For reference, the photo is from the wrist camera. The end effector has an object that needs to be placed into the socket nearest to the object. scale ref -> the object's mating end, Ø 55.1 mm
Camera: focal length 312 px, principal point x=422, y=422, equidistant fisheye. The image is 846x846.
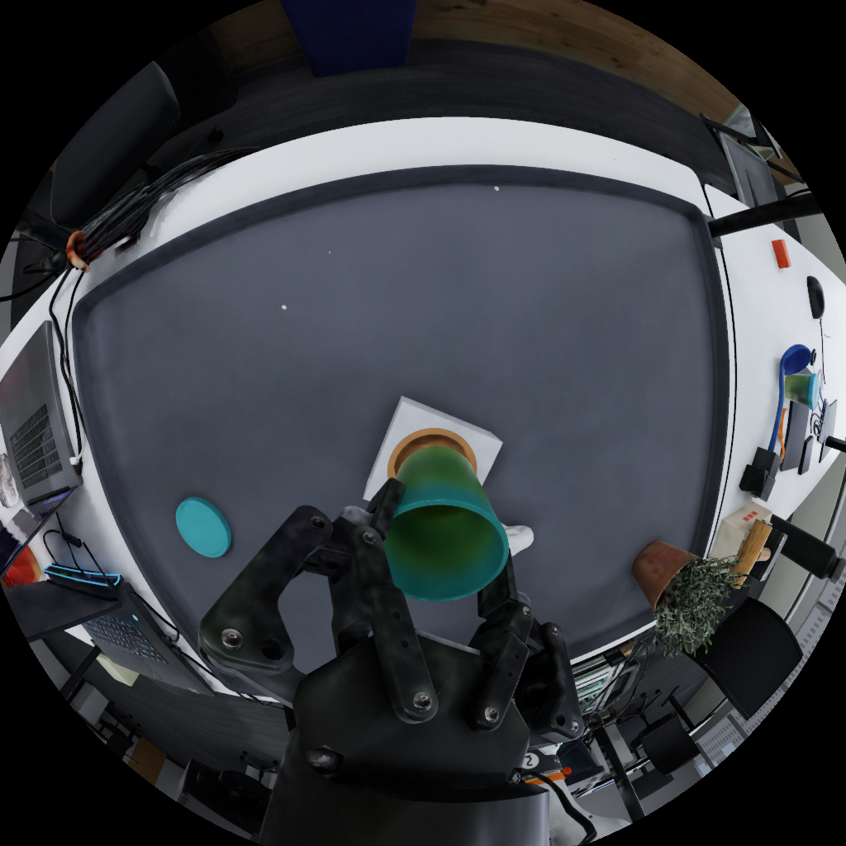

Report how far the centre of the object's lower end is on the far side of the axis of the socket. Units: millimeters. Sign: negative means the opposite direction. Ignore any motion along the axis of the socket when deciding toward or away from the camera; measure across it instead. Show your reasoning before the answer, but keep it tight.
Leading end at x=436, y=480, socket at x=432, y=472
Gap along the axis ≈ 28.0 mm
Pushed straight in, it lands at x=431, y=466
Its miss has a component of 5.9 px to the near side
Scale that way ≈ 1.22 px/mm
Offset = 5.9 / 1.22 = 4.8 mm
Answer: -4.8
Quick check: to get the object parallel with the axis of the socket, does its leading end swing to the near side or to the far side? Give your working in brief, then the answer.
If it were straight, the object would be seen about 23° from end-on
It's seen about 29° from end-on
Its back end leans 29 - 23 = 6° to the far side, so its leading end points to the near side
Answer: far side
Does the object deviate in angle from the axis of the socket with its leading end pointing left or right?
right
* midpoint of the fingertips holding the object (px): x=443, y=519
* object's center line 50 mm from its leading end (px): x=437, y=525
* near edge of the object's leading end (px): x=425, y=446
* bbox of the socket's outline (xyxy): [393, 434, 471, 506]
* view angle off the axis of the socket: 22°
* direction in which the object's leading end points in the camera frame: [0.02, -0.31, 0.95]
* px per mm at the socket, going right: 1.3
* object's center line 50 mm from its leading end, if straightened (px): x=446, y=515
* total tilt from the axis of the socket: 9°
